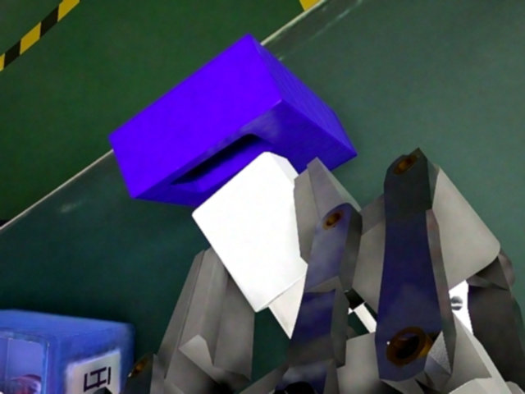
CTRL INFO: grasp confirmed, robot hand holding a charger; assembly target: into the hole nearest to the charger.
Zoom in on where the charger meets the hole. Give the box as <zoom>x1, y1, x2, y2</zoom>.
<zoom>120, 90, 400, 370</zoom>
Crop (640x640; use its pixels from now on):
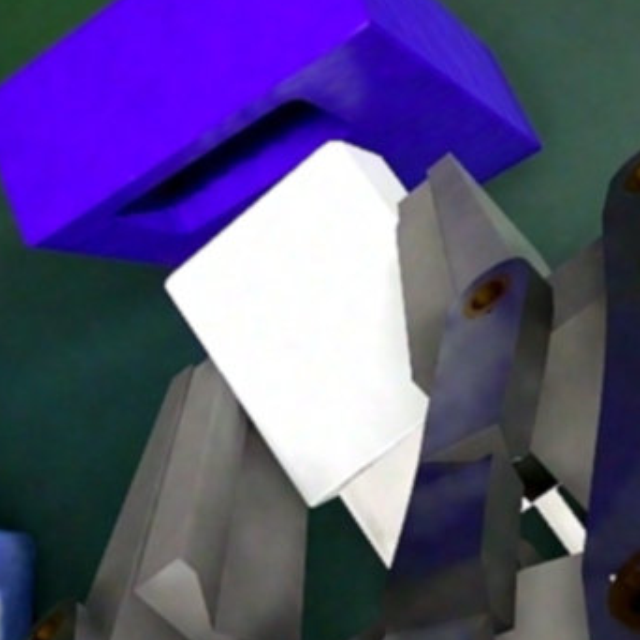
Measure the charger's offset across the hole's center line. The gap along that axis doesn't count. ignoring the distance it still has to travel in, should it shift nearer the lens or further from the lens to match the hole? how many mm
nearer the lens, 2.3 mm
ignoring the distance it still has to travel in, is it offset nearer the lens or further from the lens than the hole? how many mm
further from the lens, 2.3 mm
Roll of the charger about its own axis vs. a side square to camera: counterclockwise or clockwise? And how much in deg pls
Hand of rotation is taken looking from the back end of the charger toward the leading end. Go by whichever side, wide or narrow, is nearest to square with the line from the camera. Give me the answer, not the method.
17 degrees counterclockwise
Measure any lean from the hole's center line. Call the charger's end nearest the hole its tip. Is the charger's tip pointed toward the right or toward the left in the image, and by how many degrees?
Toward the left, 10°
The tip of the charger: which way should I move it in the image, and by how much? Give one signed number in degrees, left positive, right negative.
-10°
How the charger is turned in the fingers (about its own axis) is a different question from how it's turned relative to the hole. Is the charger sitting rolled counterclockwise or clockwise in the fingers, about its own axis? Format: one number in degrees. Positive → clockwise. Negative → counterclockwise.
0
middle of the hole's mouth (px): (235, 171)
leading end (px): (273, 217)
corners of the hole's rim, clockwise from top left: (103, 219), (294, 95), (360, 127), (187, 235)
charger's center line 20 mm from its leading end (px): (341, 315)
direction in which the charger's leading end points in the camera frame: [-0.56, -0.79, 0.25]
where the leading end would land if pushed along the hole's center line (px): (252, 170)
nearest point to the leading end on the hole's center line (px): (257, 220)
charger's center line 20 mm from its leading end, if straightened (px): (322, 325)
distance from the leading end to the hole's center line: 3.5 mm
